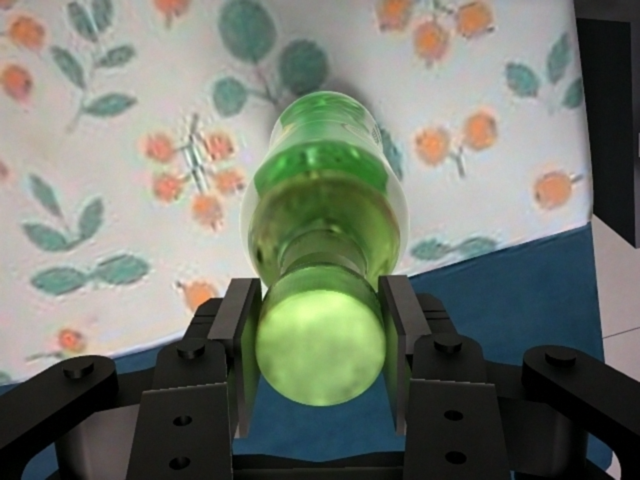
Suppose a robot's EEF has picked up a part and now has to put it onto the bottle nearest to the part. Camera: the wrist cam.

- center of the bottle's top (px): (322, 293)
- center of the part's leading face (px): (321, 318)
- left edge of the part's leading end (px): (259, 316)
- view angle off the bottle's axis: 26 degrees
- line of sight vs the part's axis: 25 degrees
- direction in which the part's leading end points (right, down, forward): [0.01, -0.31, 0.95]
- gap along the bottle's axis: 22.3 mm
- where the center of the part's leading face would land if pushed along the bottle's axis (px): (322, 280)

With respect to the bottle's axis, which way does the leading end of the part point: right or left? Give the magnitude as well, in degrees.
0 degrees

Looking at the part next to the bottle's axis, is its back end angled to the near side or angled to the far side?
near side

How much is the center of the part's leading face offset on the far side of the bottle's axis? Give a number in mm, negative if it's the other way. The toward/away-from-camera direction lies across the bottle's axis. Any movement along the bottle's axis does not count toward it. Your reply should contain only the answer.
-3.9

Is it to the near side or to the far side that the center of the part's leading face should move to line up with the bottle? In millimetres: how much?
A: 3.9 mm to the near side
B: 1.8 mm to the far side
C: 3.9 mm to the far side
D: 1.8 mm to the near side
C
